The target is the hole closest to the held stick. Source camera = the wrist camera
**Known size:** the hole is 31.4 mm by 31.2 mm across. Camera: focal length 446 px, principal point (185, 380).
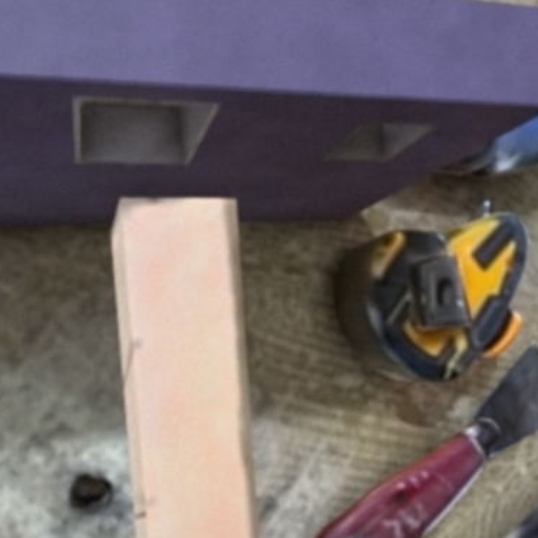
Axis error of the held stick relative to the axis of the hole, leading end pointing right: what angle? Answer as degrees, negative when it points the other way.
+0.2
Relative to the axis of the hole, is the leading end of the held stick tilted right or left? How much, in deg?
0.2° right
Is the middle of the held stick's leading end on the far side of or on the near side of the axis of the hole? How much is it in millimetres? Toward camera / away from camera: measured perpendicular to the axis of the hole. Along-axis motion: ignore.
10.1 mm to the near side
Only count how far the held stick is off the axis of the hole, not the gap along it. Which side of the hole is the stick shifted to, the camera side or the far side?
The camera side, 10.1 mm.
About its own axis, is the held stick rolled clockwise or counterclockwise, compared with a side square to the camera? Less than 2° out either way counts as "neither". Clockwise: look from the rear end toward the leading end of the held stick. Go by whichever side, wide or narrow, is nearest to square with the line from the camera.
Clockwise
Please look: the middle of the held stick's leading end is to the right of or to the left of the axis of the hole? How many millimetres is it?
5.5 mm right
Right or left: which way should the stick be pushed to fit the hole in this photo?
It should be pushed to the left.
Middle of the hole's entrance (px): (140, 136)
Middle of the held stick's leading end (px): (168, 217)
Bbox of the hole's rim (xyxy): [79, 100, 212, 163]
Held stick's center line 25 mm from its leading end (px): (175, 318)
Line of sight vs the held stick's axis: 73.1°
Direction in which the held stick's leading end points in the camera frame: [-0.08, -1.00, -0.06]
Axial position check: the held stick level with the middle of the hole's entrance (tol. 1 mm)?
No
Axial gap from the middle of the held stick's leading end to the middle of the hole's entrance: 24.5 mm
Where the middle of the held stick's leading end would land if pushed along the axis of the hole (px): (159, 115)
